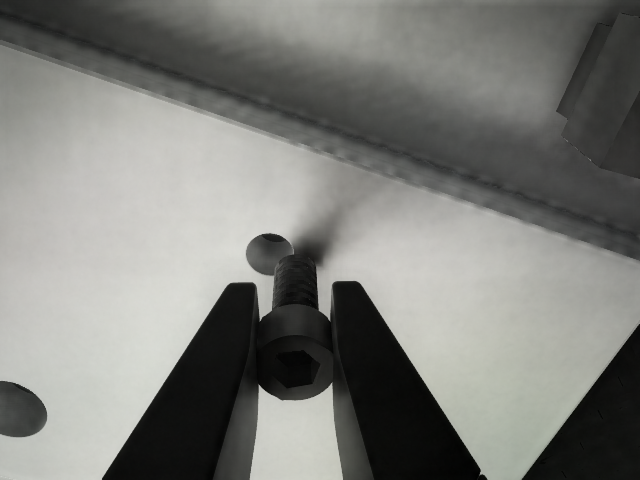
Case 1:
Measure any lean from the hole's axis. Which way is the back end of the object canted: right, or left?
It's canted right.

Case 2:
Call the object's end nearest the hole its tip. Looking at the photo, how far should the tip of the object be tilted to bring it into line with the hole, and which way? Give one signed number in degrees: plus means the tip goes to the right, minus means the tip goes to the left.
3°

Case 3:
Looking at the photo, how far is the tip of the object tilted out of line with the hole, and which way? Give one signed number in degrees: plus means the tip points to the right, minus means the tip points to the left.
-3°

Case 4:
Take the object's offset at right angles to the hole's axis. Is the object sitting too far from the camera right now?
Yes

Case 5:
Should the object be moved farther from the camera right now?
No

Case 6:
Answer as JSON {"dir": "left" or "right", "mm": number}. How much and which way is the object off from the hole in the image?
{"dir": "right", "mm": 5.2}

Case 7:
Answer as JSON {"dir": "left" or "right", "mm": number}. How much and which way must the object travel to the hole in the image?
{"dir": "left", "mm": 5.2}

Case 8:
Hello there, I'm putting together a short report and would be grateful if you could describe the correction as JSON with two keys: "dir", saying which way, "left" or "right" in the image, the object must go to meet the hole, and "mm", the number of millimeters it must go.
{"dir": "left", "mm": 5.2}
